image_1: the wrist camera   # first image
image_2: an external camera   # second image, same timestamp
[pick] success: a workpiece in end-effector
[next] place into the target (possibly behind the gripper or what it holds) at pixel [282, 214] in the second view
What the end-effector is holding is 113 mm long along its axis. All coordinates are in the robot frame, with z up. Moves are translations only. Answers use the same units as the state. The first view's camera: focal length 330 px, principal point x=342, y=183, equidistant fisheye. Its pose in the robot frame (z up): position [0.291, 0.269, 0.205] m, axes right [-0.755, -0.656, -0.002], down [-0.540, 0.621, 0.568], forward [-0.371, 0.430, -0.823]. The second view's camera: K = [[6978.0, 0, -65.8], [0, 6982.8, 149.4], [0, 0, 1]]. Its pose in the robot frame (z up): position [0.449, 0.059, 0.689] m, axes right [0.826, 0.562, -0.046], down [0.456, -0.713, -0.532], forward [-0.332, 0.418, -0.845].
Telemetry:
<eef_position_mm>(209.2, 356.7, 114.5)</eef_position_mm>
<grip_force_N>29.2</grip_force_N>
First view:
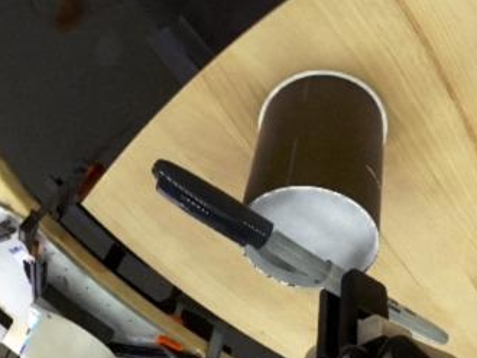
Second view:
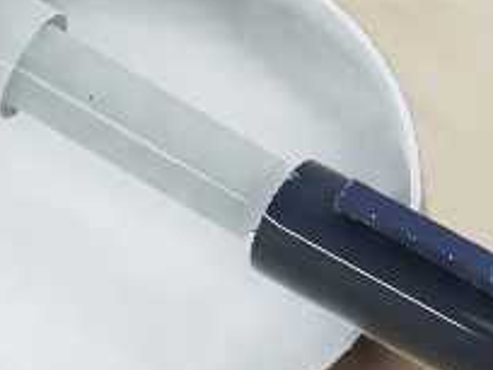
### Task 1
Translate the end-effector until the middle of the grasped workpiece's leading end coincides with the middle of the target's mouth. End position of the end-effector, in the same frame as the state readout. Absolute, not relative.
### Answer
(212.2, 355.7, 115.8)
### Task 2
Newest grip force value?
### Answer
29.2 N
